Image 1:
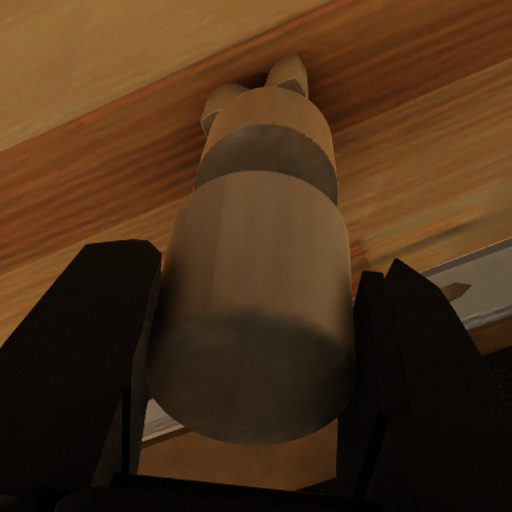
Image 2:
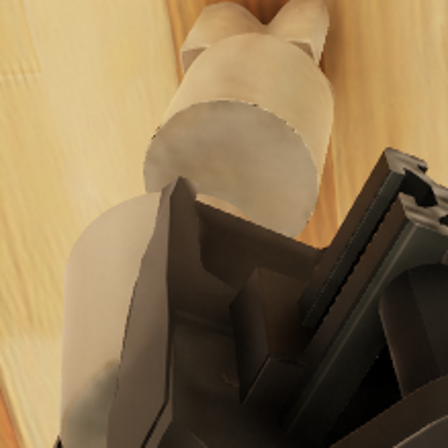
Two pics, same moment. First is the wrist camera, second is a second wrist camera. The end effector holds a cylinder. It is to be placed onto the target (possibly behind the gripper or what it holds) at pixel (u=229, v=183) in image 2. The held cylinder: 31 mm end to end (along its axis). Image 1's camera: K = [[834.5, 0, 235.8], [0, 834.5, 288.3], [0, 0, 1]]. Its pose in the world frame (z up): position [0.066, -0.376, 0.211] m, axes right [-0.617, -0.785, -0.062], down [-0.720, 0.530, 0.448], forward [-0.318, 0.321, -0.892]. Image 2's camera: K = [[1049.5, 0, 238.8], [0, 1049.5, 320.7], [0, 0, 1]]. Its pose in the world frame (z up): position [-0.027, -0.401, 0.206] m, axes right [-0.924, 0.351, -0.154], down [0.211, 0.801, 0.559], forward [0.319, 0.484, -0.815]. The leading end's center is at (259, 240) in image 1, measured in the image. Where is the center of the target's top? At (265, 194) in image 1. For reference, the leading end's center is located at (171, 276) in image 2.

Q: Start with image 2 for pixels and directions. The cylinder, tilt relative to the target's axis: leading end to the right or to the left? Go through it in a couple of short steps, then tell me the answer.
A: Leading end at (171, 276)
10 mm back along its center line: (175, 322)
If it were straight, that would be at (155, 317)
The difference has a component of 21.3 px to the right
At about 7.74 px/mm, that's 21.3 / 7.74 = 2.8 mm
Its tail end leans asin(2.8 / 10) = 16° that way, so its leading end points to the left
Answer: left
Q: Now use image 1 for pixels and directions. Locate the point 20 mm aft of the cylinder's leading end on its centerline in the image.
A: (252, 328)
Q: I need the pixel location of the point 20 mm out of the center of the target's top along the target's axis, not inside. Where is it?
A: (262, 234)
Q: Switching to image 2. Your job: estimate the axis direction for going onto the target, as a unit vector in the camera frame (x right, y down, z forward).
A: [0.15, -0.56, 0.81]
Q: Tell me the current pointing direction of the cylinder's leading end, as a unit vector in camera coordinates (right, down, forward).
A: [-0.11, -0.63, 0.77]
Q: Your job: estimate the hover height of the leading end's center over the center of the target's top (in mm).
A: 30.4
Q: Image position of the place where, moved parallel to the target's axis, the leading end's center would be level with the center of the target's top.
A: (210, 177)
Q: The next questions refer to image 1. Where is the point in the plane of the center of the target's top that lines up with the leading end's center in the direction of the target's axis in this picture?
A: (265, 179)
